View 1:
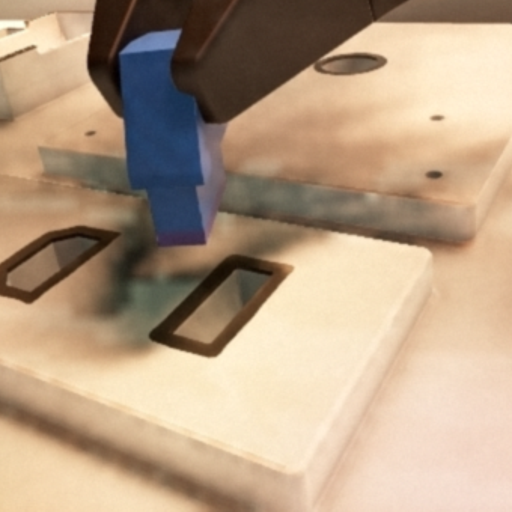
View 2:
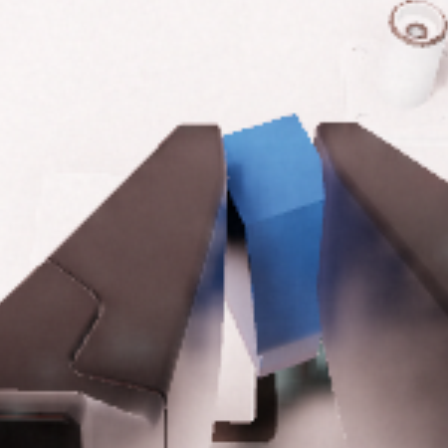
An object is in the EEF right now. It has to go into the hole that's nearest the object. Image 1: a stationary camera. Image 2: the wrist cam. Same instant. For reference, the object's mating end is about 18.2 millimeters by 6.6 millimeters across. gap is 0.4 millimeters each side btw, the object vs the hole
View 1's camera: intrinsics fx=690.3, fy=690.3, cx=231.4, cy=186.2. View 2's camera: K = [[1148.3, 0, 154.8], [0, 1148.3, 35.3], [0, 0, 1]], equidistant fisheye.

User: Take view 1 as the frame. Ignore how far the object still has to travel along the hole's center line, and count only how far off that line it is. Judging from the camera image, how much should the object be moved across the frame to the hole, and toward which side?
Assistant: 2 mm toward the right
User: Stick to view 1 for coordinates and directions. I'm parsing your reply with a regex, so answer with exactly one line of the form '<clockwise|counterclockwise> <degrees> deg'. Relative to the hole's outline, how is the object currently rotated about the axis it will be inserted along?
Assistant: counterclockwise 23 deg
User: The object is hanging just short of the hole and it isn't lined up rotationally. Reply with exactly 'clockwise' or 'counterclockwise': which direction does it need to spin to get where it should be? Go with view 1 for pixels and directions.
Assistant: clockwise
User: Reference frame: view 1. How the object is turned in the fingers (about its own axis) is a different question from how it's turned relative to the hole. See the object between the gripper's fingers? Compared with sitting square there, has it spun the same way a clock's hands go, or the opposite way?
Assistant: It has spun the opposite way to a clock's hands, by 20°.
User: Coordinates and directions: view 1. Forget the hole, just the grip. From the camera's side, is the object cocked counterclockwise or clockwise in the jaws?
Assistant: counterclockwise
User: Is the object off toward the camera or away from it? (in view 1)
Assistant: away
